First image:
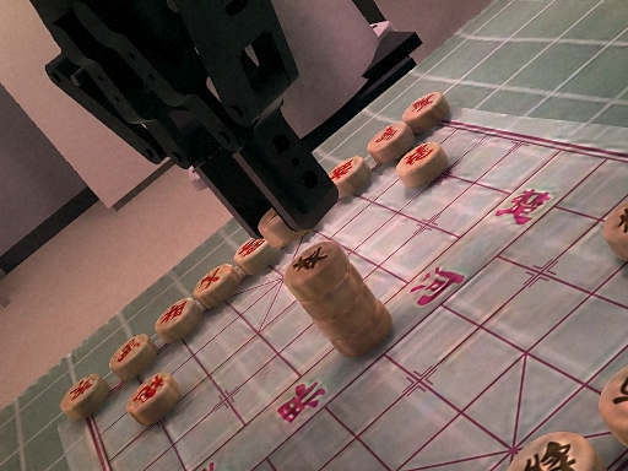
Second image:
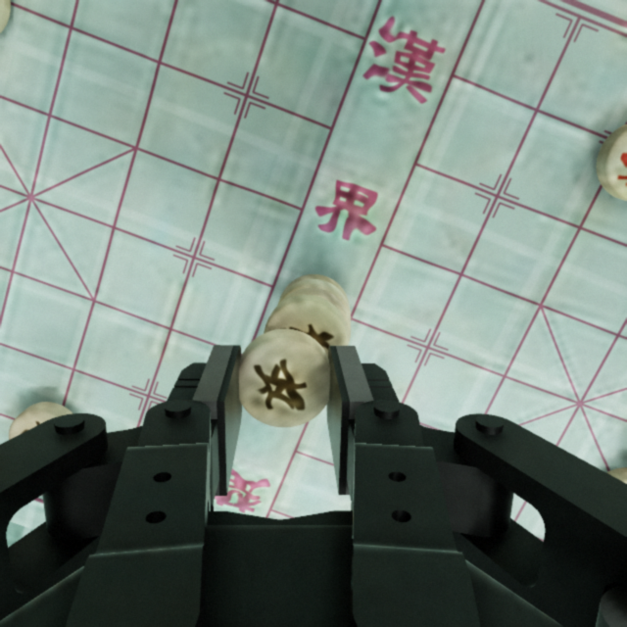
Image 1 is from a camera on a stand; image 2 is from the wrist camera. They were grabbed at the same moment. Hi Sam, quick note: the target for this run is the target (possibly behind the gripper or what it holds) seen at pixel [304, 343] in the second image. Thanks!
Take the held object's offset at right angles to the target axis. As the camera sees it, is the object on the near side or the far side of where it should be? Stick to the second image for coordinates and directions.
the far side
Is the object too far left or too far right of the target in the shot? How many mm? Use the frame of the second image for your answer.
Left, 3.7 mm
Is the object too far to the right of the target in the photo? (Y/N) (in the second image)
N
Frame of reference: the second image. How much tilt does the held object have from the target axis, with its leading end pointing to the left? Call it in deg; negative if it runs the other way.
5
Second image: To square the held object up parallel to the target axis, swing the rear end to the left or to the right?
Left
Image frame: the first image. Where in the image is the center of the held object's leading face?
(299, 227)
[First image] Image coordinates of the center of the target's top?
(308, 261)
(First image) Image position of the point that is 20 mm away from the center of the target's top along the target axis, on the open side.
(278, 221)
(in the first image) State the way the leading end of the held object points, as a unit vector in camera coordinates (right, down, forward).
[0.60, 0.75, 0.28]
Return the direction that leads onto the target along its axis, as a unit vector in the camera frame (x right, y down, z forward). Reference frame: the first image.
[0.56, 0.74, 0.37]
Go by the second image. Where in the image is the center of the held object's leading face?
(284, 370)
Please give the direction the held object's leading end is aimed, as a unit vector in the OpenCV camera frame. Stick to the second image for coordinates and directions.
[-0.04, -0.30, 0.95]
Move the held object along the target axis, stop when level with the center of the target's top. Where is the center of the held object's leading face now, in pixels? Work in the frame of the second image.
(289, 353)
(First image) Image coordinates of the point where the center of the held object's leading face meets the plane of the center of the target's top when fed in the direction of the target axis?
(321, 254)
